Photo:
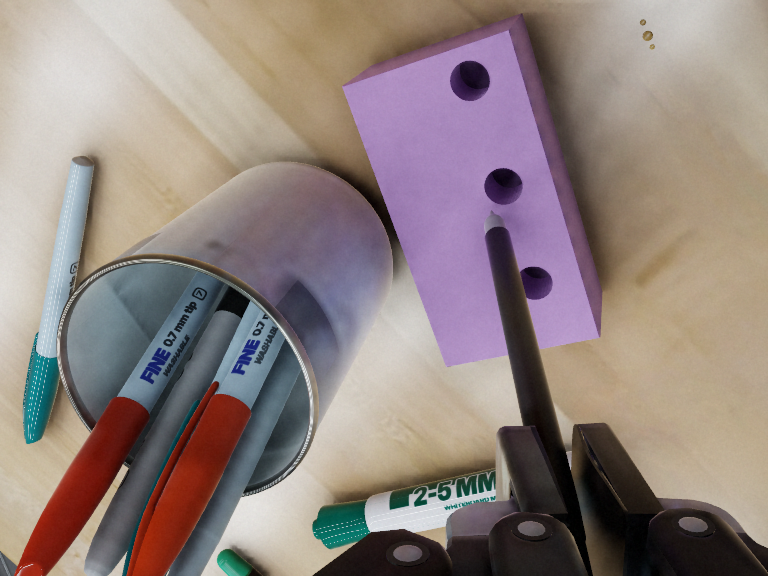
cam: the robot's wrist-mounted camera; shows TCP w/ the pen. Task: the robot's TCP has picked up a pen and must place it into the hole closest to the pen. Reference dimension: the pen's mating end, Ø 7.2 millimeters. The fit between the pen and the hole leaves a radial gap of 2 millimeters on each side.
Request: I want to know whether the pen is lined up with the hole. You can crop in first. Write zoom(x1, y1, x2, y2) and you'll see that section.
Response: zoom(410, 160, 540, 290)
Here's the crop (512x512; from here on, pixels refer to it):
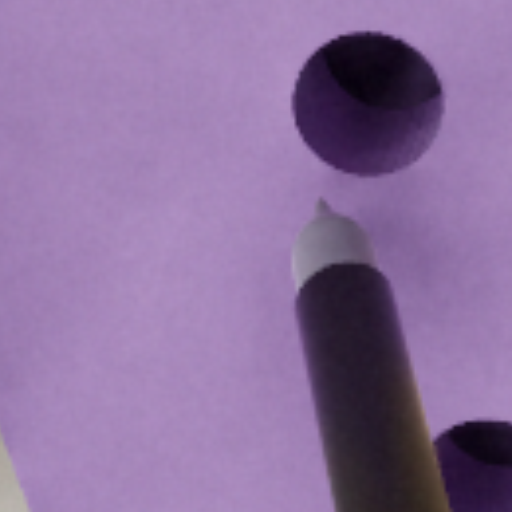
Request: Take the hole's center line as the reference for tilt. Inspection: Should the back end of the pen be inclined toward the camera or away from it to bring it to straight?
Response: The back end should be inclined 4° toward the camera.
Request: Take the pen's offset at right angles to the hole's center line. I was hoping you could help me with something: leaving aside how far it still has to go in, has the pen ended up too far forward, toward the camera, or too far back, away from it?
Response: back
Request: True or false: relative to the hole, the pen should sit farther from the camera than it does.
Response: False
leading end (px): (320, 201)
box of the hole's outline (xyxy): [292, 32, 443, 176]
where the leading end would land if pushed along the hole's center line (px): (321, 198)
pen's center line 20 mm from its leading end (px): (353, 343)
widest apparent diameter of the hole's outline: 152 px
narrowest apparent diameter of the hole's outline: 143 px
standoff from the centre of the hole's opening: 0.7 mm
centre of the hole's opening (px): (367, 104)
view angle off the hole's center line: 19 degrees
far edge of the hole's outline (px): (341, 171)
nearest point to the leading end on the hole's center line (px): (366, 107)
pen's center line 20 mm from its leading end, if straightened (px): (281, 299)
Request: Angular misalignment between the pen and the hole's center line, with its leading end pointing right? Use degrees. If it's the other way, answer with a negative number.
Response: -17
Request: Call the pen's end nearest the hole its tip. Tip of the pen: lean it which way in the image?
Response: Right
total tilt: 17 degrees
